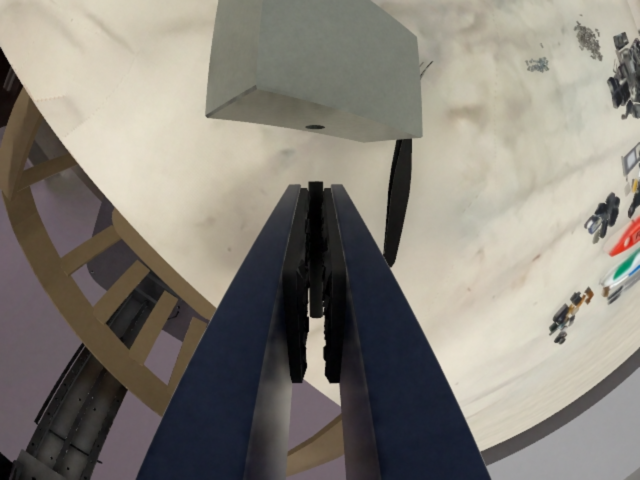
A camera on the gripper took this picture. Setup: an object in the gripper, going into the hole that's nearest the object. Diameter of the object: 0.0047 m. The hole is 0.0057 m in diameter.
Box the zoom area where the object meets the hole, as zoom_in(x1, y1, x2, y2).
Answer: zoom_in(210, 100, 420, 310)
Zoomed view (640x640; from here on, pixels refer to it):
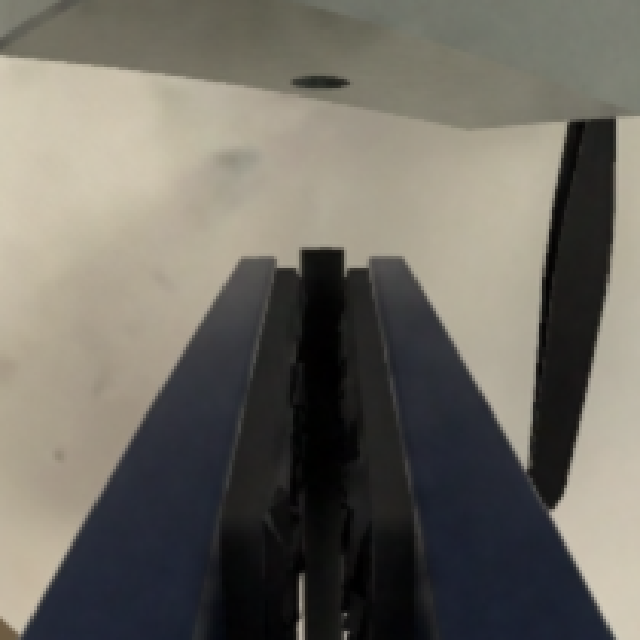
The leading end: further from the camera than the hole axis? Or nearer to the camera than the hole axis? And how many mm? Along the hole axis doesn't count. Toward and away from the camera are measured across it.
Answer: 8.3 mm further
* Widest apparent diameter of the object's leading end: 46 px
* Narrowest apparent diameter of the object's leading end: 1 px
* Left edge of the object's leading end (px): (299, 248)
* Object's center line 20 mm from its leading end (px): (323, 439)
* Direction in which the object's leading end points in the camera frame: [0.00, -0.98, -0.17]
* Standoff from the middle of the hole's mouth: 15.7 mm
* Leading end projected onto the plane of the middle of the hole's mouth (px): (323, 99)
